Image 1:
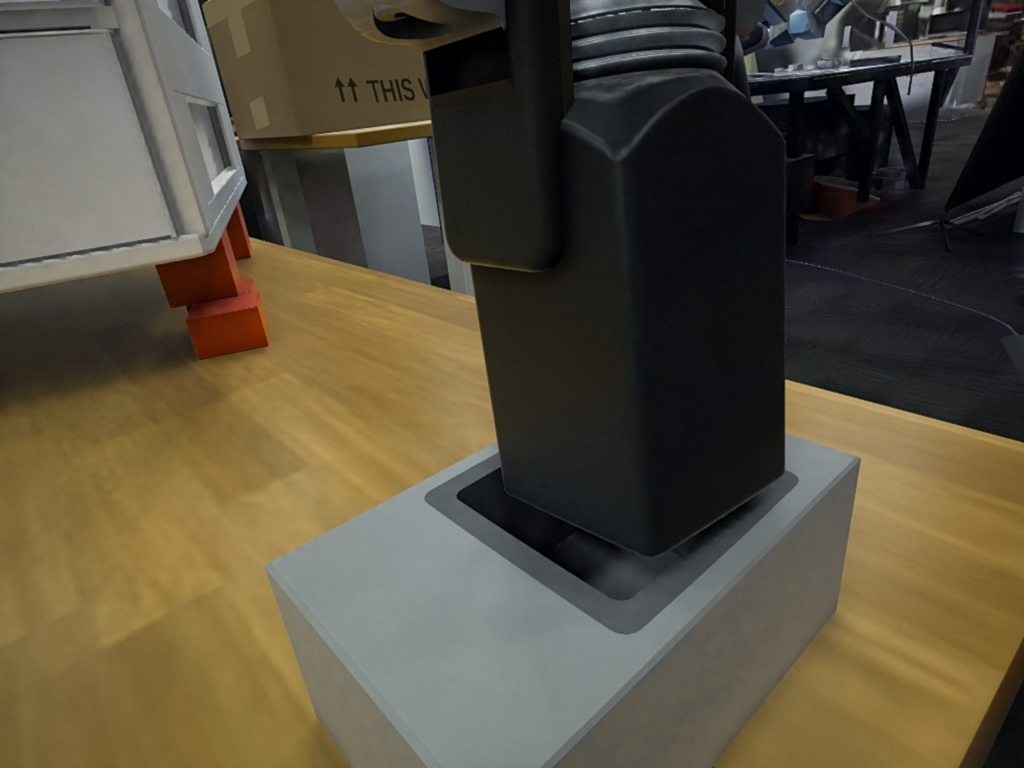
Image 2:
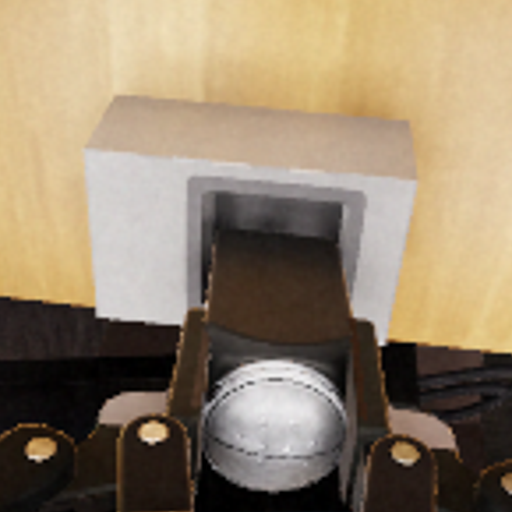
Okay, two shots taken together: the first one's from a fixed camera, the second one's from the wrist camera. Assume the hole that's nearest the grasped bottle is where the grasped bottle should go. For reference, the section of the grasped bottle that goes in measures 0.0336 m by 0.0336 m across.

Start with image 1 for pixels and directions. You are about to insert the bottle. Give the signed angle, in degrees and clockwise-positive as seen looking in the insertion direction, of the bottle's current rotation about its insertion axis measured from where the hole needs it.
+3°

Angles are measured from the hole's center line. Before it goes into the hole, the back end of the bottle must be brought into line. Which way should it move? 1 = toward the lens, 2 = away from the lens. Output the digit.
1

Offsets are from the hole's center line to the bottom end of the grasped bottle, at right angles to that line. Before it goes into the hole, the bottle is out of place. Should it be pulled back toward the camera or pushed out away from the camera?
Pushed out

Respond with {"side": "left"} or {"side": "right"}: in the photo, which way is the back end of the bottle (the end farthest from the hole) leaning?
{"side": "left"}

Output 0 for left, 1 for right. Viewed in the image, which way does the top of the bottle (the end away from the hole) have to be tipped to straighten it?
1

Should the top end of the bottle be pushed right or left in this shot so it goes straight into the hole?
Right.

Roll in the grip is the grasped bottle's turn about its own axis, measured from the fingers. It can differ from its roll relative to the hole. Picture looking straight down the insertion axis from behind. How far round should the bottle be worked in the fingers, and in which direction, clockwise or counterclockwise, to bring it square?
2° counterclockwise

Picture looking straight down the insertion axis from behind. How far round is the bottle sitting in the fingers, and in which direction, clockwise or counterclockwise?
2° clockwise

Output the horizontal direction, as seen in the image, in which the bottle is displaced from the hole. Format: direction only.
right

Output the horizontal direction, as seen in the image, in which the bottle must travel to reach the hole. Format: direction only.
left

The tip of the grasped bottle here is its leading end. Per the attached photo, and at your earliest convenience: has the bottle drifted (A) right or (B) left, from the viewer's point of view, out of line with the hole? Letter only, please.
A
